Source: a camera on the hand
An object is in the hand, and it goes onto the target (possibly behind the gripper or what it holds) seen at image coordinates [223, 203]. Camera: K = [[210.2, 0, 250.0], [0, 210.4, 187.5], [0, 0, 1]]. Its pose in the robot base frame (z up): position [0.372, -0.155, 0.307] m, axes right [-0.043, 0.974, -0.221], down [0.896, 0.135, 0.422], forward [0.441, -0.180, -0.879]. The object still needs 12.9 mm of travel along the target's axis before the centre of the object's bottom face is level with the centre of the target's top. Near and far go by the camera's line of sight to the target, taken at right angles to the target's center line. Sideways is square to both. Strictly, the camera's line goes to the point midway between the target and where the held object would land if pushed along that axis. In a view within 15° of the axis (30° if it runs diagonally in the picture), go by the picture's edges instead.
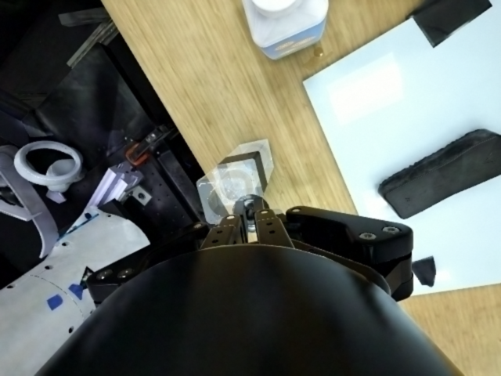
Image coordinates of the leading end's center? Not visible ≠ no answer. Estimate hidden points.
(251, 213)
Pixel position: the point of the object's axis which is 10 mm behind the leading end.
(250, 214)
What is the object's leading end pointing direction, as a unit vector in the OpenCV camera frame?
[0.04, 0.03, 1.00]
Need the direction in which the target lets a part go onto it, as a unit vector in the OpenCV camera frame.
[0.22, -0.42, 0.88]
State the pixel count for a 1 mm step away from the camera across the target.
0.9
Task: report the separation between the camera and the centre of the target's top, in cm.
19.3 cm
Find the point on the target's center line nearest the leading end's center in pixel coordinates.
(218, 210)
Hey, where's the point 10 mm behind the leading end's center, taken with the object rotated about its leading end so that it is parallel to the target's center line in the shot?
(248, 220)
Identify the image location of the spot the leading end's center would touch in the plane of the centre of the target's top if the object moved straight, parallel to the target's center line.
(254, 205)
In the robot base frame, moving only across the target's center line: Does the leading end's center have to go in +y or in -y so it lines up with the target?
-y
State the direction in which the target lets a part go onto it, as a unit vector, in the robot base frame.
[0.00, 0.00, -1.00]
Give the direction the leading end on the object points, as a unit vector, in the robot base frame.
[0.46, -0.14, -0.88]
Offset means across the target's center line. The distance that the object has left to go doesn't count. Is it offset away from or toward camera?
Toward
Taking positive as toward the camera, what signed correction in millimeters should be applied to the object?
-13.4 mm
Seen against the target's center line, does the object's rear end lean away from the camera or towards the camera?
Towards
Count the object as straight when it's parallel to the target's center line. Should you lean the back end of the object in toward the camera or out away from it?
away
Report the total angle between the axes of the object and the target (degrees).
29°
